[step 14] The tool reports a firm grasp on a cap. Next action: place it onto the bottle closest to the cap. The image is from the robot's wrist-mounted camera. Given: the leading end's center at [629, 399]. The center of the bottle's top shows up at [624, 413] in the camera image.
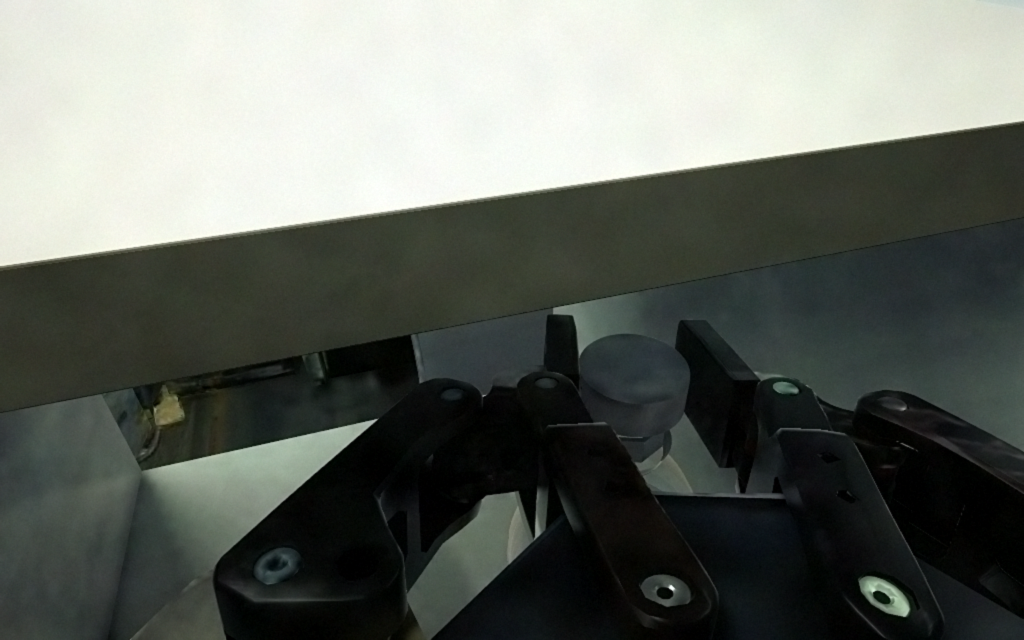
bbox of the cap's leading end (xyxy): [575, 365, 684, 438]
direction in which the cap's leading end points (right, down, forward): [0.01, 0.82, 0.58]
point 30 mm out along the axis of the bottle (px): [635, 323]
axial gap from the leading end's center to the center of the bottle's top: 9.0 mm
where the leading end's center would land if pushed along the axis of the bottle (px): [626, 424]
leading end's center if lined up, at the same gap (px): [627, 388]

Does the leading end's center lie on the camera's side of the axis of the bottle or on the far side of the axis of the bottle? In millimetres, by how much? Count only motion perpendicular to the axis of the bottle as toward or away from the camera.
camera's side, 4.1 mm

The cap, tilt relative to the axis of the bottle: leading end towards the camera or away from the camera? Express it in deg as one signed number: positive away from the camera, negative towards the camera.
0

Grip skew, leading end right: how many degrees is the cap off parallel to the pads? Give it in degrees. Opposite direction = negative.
2
